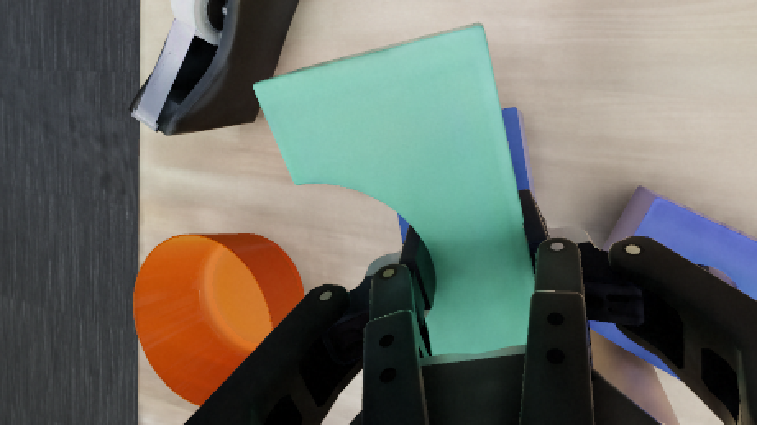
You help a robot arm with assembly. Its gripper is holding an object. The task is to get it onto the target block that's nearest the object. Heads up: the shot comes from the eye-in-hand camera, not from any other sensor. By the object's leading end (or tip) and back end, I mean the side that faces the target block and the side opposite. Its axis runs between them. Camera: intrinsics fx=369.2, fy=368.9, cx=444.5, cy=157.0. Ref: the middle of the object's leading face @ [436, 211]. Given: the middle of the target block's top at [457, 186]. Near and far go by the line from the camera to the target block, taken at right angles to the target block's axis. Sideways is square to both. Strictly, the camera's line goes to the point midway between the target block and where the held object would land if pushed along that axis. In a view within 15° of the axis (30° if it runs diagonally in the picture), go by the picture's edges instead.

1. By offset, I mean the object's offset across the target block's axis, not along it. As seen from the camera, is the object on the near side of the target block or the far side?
far
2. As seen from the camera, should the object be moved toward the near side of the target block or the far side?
near
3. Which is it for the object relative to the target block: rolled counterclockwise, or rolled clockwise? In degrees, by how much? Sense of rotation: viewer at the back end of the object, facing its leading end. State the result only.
counterclockwise, 1°
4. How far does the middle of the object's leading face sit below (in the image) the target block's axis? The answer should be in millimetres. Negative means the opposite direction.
5.1
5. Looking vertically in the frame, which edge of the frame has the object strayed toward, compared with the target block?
The bottom edge
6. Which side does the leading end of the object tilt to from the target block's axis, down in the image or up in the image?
up
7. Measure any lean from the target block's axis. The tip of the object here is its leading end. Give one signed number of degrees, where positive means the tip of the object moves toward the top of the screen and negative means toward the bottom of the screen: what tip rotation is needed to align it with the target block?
-21
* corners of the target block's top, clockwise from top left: [382, 130], [517, 105], [539, 249], [404, 259]
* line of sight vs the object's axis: 30°
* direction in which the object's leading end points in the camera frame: [0.07, -0.36, 0.93]
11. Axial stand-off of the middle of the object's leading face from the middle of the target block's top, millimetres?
Can't tell exactly at this size: roughly 25 to 46 mm. A closer look would settle it.
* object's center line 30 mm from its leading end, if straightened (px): [413, 227]
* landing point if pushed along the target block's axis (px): [455, 199]
